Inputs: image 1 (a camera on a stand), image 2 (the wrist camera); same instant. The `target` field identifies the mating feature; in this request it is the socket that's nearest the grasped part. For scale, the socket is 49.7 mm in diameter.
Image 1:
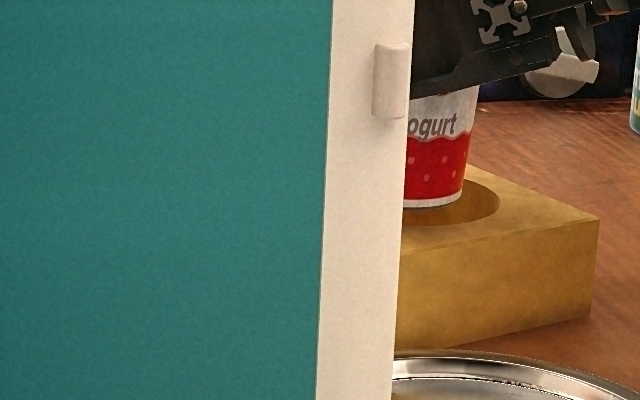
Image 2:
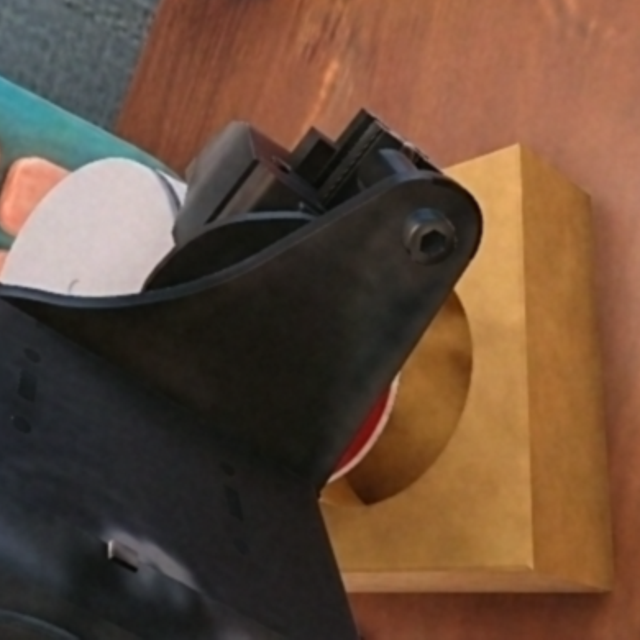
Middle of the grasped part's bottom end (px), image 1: [375, 184]
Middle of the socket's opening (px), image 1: [405, 195]
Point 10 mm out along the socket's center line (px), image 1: [407, 159]
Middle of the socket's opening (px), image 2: [361, 375]
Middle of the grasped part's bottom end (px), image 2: [308, 377]
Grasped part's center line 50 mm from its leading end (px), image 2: [120, 306]
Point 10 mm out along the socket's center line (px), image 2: [327, 361]
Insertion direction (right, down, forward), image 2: [0.72, 0.34, 0.61]
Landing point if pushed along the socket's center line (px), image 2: [322, 382]
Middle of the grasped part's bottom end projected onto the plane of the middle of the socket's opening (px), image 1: [374, 200]
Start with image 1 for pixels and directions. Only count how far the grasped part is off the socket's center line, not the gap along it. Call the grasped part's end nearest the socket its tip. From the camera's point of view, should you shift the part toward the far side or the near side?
The far side
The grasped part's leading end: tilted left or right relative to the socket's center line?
Left
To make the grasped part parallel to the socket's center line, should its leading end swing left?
No
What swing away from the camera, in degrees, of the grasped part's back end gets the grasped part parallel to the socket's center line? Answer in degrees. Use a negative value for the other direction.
-1
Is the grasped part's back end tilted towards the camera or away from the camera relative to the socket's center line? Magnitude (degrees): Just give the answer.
Away, 1 degree
